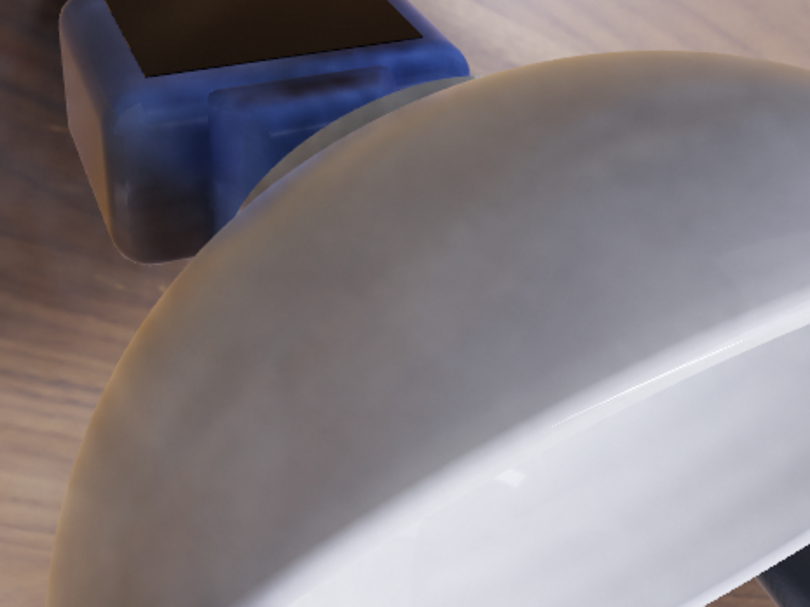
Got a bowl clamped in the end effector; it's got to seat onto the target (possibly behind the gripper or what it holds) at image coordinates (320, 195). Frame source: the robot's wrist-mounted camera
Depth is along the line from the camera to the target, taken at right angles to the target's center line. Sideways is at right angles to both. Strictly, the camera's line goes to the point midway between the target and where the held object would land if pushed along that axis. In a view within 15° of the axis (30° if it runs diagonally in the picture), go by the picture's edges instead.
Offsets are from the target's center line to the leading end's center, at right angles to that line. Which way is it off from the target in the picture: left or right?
Right

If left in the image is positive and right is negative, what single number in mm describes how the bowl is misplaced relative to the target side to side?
-9 mm

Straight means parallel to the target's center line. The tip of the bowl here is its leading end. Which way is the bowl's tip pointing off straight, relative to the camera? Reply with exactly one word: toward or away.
toward

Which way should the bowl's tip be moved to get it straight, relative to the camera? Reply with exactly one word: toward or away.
away
